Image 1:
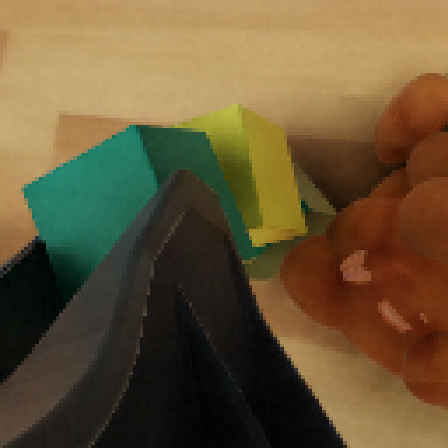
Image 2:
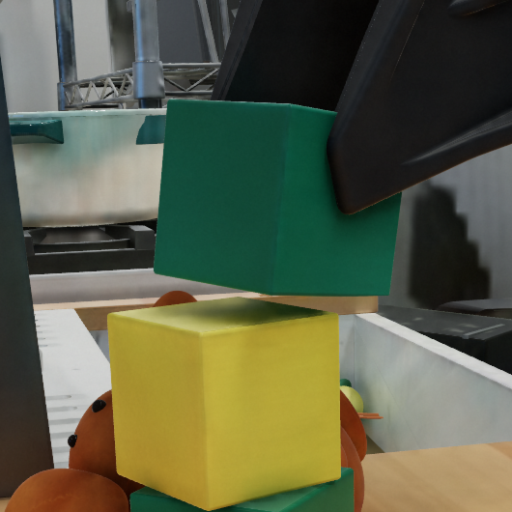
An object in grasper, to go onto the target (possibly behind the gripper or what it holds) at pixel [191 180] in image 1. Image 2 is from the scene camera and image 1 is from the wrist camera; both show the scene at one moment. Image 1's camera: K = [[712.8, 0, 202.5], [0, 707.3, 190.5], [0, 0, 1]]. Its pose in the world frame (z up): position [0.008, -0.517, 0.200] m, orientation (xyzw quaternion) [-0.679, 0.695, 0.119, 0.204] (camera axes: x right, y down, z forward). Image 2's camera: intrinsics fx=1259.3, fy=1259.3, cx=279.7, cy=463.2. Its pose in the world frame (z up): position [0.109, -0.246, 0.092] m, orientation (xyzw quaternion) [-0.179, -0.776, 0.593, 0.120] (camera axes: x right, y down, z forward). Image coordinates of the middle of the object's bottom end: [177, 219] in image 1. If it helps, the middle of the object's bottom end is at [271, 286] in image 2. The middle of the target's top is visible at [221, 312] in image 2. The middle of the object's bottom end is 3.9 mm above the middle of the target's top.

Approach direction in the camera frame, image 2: [0.03, 0.96, 0.27]
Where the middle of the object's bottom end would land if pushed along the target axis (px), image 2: [272, 309]
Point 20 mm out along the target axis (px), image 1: [145, 168]
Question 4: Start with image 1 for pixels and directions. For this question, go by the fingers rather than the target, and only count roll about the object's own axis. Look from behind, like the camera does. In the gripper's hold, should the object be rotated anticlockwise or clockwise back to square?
It should be rotated clockwise by 3 degrees.
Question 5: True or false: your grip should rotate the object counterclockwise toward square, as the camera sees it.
False
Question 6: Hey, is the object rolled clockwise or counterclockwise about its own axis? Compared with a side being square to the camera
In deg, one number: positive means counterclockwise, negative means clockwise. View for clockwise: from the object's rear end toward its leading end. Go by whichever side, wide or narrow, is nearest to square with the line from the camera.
16
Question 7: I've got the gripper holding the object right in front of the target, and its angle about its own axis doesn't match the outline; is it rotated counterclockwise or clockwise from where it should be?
It's rotated 9° counterclockwise from where it should be.
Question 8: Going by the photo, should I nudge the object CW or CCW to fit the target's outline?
Nudge it 9° CW.
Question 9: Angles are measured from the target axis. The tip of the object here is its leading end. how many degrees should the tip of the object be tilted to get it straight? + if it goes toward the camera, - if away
+2°
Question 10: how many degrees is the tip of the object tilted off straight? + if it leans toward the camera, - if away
-2°
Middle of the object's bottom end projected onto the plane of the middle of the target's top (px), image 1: [186, 220]
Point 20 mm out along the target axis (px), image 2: [216, 192]
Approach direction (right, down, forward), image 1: [0.45, 0.11, 0.89]
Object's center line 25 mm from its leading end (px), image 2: [286, 136]
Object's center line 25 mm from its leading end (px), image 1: [114, 227]
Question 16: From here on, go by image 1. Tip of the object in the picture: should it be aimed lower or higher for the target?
lower
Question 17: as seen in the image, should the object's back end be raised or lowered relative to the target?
it should be raised.
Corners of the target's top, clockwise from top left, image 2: [104, 312], [239, 295], [341, 312], [199, 333]
